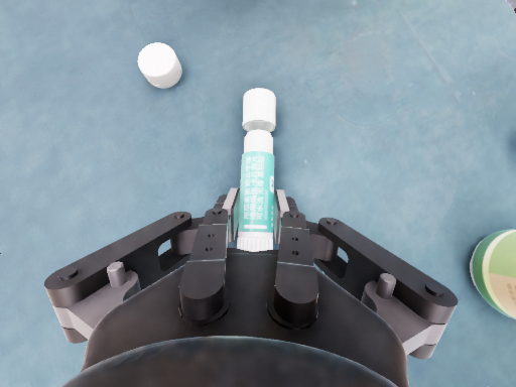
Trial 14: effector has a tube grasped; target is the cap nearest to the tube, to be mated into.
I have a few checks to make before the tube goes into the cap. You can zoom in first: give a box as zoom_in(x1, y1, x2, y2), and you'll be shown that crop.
zoom_in(200, 80, 340, 220)
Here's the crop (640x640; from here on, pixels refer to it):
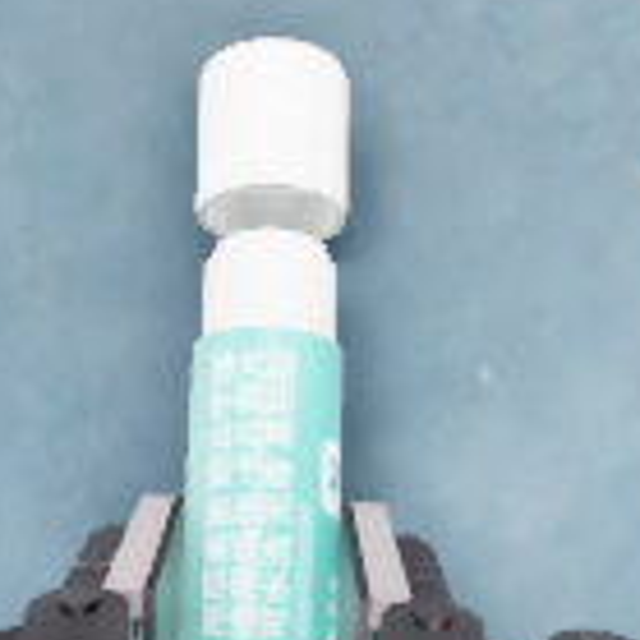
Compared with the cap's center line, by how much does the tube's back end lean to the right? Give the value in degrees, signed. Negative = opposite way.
-1
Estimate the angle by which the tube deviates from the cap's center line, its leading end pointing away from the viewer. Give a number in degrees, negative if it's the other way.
2
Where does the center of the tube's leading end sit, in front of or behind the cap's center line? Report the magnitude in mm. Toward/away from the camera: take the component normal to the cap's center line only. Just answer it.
in front, 2.8 mm
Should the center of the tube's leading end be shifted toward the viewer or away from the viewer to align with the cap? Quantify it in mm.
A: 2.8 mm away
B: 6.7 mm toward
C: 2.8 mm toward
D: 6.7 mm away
A
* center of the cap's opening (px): (271, 219)
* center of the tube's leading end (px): (271, 254)
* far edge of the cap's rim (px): (270, 245)
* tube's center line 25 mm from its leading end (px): (266, 400)
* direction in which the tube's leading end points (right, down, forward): [0.03, -0.98, 0.18]
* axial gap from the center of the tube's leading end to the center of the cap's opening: 7.5 mm
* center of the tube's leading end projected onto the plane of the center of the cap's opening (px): (272, 211)
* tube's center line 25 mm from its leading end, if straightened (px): (268, 402)
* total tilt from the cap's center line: 2°
